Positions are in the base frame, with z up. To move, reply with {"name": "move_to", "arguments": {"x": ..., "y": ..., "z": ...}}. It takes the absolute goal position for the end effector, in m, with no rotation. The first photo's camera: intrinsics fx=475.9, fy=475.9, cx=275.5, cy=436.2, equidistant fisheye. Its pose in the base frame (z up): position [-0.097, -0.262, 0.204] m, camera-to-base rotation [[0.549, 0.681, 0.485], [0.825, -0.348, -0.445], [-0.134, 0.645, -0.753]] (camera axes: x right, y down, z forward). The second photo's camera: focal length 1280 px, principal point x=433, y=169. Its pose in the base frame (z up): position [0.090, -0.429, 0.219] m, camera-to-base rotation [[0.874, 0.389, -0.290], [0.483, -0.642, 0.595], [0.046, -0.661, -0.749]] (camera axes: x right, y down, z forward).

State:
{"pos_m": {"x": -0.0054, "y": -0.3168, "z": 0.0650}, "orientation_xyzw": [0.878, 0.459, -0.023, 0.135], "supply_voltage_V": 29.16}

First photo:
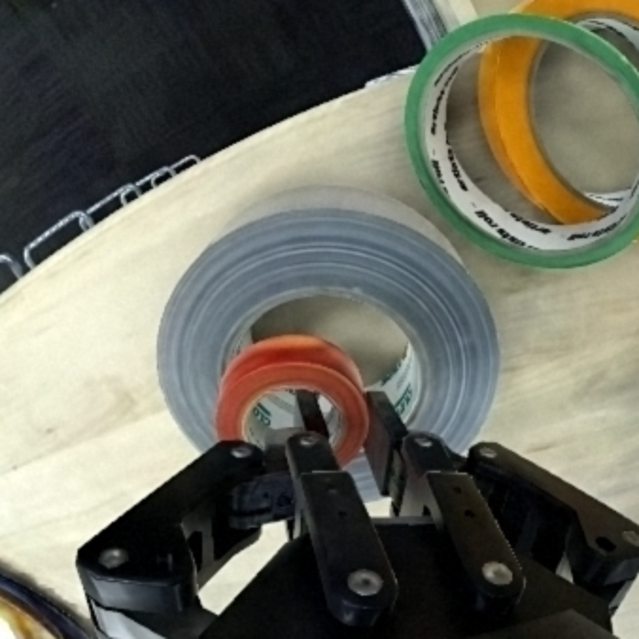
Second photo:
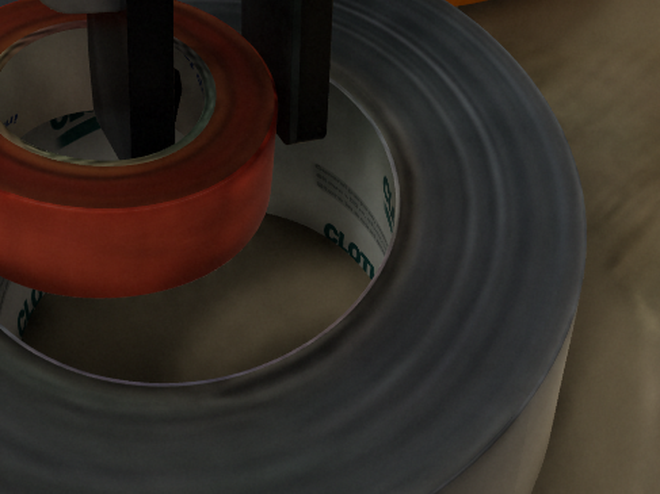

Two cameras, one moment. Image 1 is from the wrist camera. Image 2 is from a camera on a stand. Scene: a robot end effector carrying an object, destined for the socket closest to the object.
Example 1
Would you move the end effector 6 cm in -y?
{"name": "move_to", "arguments": {"x": -0.0054, "y": -0.3768, "z": 0.0650}}
